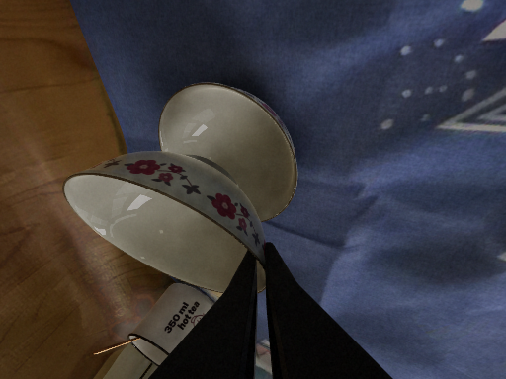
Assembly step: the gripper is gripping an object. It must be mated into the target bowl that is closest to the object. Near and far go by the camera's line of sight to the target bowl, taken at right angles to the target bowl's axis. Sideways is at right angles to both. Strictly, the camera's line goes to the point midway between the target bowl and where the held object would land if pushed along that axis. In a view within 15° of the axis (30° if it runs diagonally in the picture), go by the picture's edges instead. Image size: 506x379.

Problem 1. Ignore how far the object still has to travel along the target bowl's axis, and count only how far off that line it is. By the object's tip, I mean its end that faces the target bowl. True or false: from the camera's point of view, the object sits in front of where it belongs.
True
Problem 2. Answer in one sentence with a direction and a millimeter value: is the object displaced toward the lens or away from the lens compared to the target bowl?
It is displaced 5.5 mm toward the lens.
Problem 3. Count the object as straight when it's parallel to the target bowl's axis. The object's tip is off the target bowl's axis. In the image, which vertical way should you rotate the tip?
Down
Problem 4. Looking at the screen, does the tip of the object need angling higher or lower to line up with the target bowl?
Lower
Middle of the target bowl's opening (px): [222, 163]
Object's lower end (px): [204, 182]
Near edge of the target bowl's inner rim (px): [269, 117]
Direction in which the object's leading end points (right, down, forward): [0.33, -0.75, 0.57]
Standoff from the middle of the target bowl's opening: 24.0 mm
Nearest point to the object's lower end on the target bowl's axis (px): [198, 186]
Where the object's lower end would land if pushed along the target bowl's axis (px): [227, 159]
